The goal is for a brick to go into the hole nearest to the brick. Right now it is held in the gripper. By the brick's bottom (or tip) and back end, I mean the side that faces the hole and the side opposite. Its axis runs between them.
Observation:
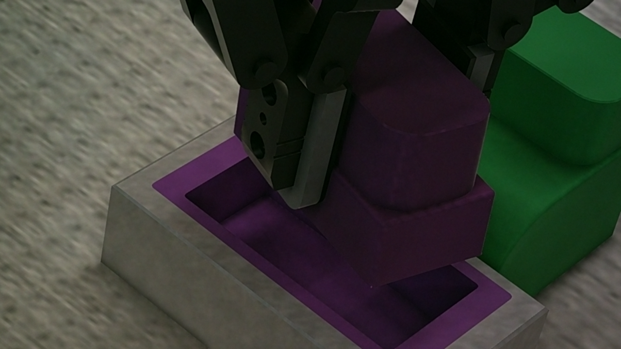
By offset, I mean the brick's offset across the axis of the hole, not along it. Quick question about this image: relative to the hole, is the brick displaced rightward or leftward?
It's displaced rightward.
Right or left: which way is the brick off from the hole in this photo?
It's off to the right.
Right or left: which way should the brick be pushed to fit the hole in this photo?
It should be pushed to the left.
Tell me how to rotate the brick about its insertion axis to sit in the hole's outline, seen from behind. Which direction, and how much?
Counterclockwise, 17.5 degrees
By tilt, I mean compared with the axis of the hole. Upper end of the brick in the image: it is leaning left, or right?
left
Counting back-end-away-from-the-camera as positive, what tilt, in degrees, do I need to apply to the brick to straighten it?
-3.9 degrees
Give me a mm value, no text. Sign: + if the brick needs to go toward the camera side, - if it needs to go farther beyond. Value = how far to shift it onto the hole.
0.8
